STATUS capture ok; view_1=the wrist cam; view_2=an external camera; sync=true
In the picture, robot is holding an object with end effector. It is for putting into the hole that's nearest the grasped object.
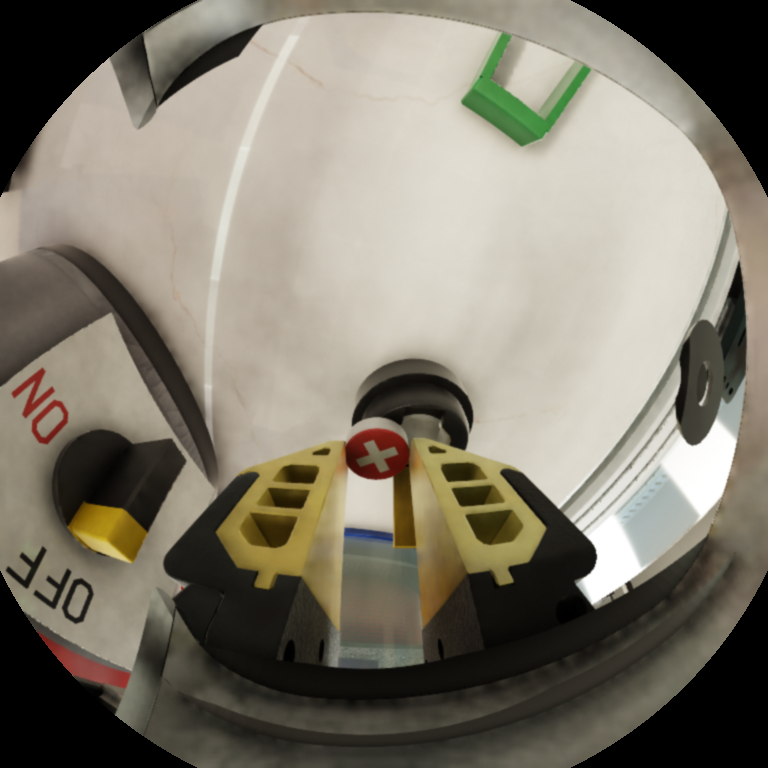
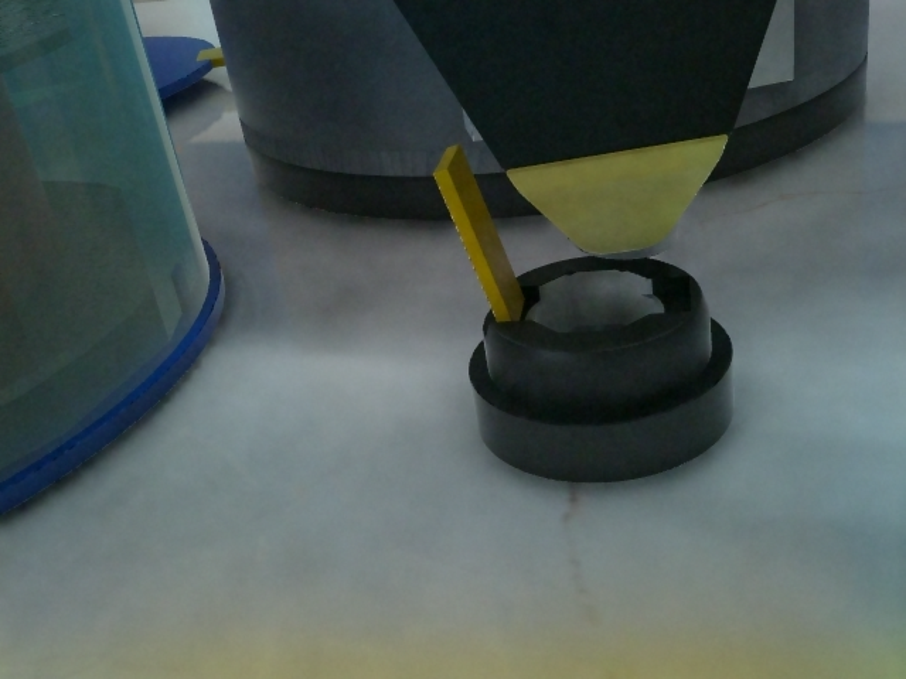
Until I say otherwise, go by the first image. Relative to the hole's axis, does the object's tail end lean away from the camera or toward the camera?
Toward
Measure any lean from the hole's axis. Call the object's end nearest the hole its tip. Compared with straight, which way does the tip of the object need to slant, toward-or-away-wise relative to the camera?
Toward the camera
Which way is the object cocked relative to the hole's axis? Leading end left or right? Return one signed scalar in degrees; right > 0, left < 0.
-1
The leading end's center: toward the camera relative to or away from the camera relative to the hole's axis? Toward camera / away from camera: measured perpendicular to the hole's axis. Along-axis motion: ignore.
Toward
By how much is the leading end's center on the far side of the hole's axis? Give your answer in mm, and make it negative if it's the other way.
-7
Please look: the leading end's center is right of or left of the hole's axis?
Left
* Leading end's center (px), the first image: x=376, y=442
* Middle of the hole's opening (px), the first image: x=417, y=443
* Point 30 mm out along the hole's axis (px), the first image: x=427, y=507
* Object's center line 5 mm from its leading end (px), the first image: x=376, y=451
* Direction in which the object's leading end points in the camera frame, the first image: [-0.03, -0.43, 0.90]
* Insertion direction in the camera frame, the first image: [-0.02, -0.51, 0.86]
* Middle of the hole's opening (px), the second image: x=602, y=297
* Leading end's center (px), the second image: x=622, y=237
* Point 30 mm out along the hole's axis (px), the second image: x=588, y=149
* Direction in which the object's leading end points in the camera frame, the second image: [0.06, 0.87, 0.48]
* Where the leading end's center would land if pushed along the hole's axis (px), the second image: x=624, y=261
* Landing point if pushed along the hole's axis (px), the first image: x=376, y=433
